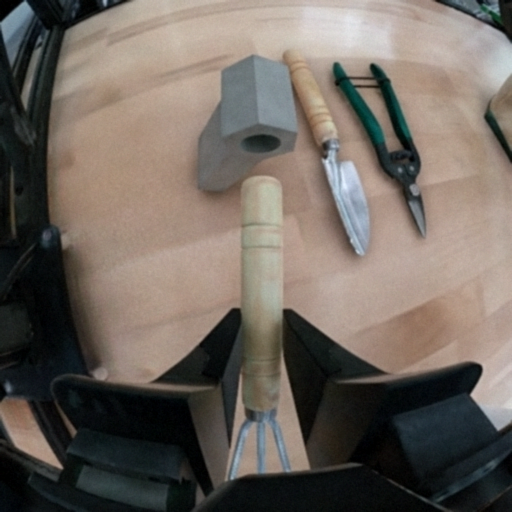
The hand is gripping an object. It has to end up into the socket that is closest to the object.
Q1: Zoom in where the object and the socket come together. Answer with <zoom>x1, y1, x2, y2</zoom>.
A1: <zoom>120, 90, 400, 370</zoom>
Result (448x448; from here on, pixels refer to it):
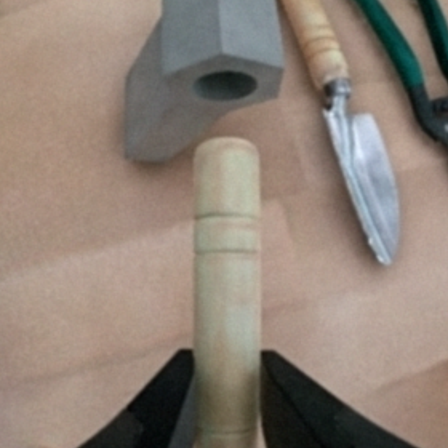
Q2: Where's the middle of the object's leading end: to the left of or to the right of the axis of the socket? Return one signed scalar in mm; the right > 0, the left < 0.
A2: -0.6
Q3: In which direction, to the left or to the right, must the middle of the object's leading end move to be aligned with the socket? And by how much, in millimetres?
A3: 0.6 mm right
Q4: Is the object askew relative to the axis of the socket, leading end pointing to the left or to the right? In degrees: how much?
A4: 3.4 deg right
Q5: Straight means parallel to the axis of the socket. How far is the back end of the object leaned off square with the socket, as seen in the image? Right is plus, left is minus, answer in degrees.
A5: -3.4°
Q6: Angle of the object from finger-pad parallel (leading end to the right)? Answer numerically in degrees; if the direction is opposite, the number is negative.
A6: 0.1
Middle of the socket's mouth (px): (224, 87)
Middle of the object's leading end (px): (226, 143)
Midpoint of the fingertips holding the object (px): (225, 369)
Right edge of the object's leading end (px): (255, 143)
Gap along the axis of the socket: 17.1 mm
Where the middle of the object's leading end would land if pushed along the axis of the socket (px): (222, 86)
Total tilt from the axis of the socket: 3.4 deg
